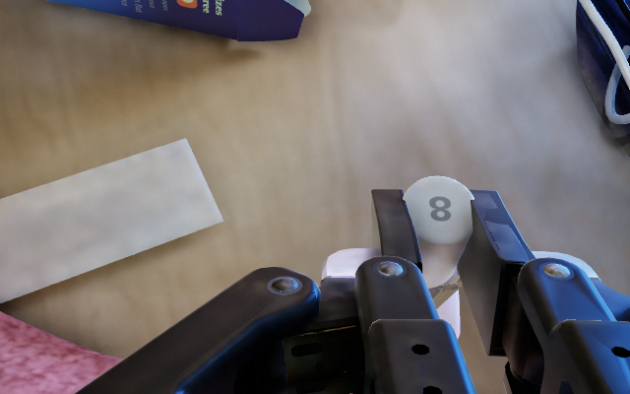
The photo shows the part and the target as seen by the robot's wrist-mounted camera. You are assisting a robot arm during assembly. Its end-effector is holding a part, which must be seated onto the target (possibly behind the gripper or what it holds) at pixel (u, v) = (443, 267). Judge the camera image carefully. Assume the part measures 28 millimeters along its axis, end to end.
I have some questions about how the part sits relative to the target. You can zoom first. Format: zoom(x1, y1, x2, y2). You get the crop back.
zoom(300, 160, 480, 340)
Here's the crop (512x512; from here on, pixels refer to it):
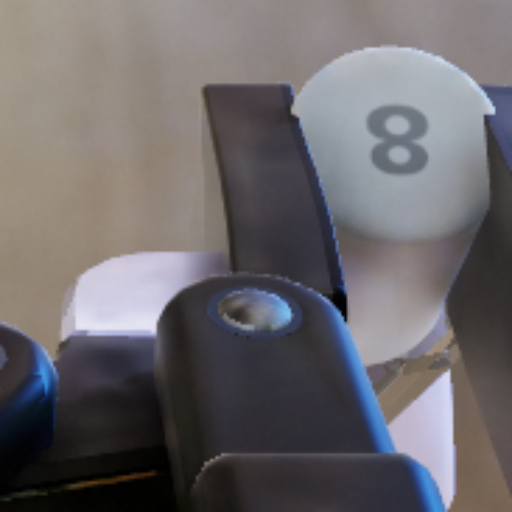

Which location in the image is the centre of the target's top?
(407, 305)

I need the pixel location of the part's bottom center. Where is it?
(347, 272)

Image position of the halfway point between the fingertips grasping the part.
(371, 191)

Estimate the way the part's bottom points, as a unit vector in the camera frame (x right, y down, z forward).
[-0.01, 0.45, 0.89]

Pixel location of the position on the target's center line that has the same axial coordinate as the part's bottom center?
(428, 283)

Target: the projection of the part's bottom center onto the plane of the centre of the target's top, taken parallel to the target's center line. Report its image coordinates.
(329, 295)

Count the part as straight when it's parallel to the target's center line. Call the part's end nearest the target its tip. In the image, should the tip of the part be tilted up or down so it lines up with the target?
up

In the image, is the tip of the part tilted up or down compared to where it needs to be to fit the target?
down

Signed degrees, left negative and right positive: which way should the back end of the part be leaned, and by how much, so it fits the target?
+7.0°

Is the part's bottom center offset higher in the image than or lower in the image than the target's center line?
Higher

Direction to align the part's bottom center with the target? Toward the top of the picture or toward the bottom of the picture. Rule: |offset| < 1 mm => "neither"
neither
